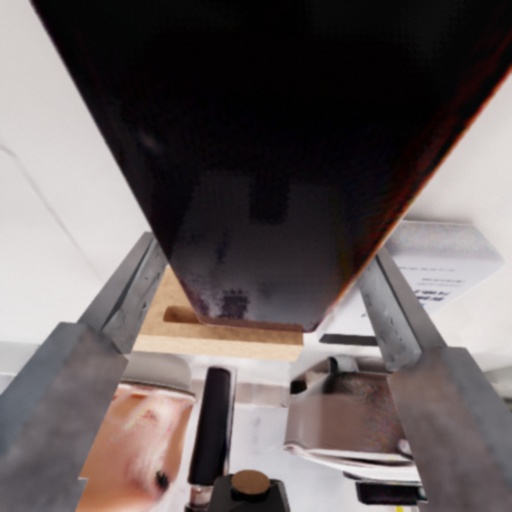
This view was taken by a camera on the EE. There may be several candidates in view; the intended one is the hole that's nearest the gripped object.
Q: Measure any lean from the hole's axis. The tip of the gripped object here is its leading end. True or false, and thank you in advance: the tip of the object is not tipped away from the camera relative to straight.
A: False

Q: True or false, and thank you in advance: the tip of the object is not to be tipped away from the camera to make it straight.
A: True

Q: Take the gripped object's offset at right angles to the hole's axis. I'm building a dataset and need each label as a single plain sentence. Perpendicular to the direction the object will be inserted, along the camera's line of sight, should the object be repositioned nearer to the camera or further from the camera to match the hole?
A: It should be repositioned further from the camera.

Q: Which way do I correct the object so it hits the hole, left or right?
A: left
